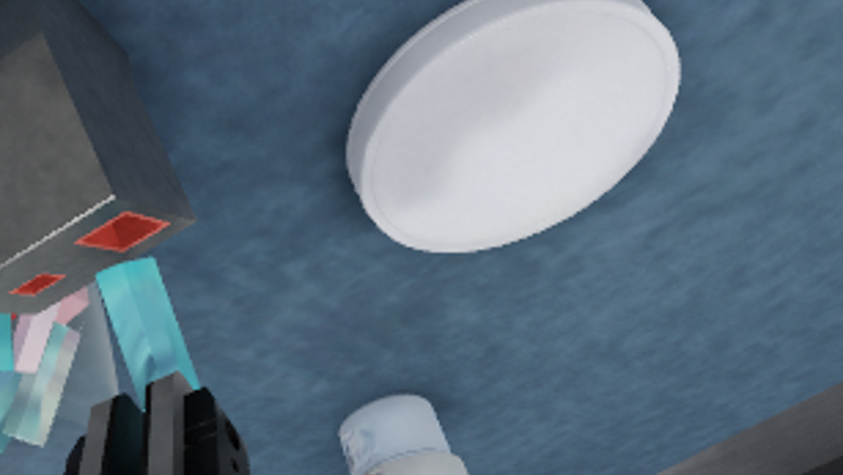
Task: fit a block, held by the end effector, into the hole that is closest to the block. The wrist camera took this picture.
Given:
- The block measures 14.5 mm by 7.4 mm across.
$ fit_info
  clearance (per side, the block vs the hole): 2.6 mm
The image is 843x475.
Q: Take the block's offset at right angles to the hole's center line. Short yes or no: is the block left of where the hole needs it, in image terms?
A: Yes
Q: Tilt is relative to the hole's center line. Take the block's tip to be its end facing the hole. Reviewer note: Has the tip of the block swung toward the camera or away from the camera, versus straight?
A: The tip has swung 11° toward the camera.
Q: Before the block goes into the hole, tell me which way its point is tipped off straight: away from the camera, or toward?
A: Toward
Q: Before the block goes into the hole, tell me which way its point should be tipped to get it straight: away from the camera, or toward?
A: Away
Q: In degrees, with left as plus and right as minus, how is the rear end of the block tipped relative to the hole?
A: +4°
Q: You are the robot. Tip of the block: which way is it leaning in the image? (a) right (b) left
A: a
